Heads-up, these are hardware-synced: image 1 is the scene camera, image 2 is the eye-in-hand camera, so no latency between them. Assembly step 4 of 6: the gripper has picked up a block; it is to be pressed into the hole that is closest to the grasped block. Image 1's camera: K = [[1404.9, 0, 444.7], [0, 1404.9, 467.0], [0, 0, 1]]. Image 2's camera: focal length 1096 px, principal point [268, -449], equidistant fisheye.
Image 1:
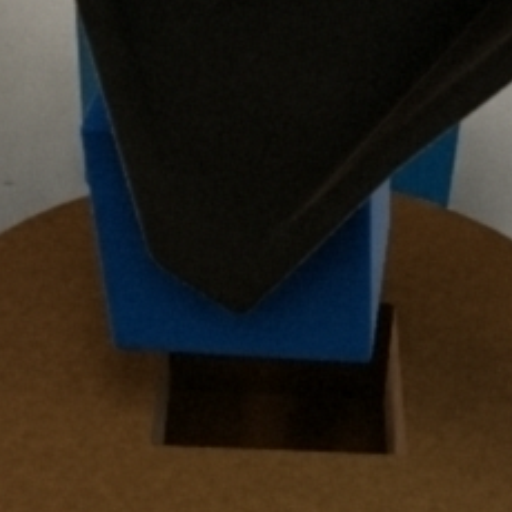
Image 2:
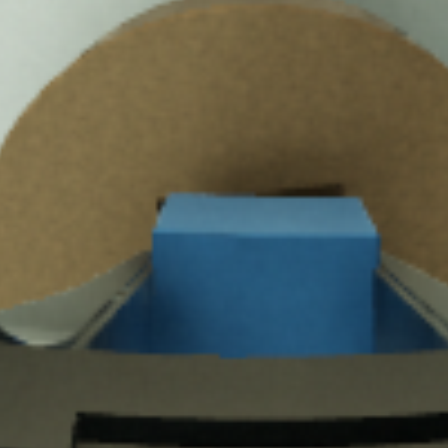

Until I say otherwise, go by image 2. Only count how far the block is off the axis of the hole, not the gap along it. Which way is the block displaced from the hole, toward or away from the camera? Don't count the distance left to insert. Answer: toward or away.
toward

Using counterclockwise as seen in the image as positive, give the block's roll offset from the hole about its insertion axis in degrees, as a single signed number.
-7

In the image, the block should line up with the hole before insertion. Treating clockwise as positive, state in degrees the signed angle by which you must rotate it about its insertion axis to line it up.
-7°

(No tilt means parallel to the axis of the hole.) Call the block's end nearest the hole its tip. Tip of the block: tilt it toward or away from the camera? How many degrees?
Toward, 5°

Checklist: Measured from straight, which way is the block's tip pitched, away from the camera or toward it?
The tip is pitched 5° away from the camera.

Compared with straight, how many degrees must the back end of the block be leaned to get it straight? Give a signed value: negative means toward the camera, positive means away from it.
+5°
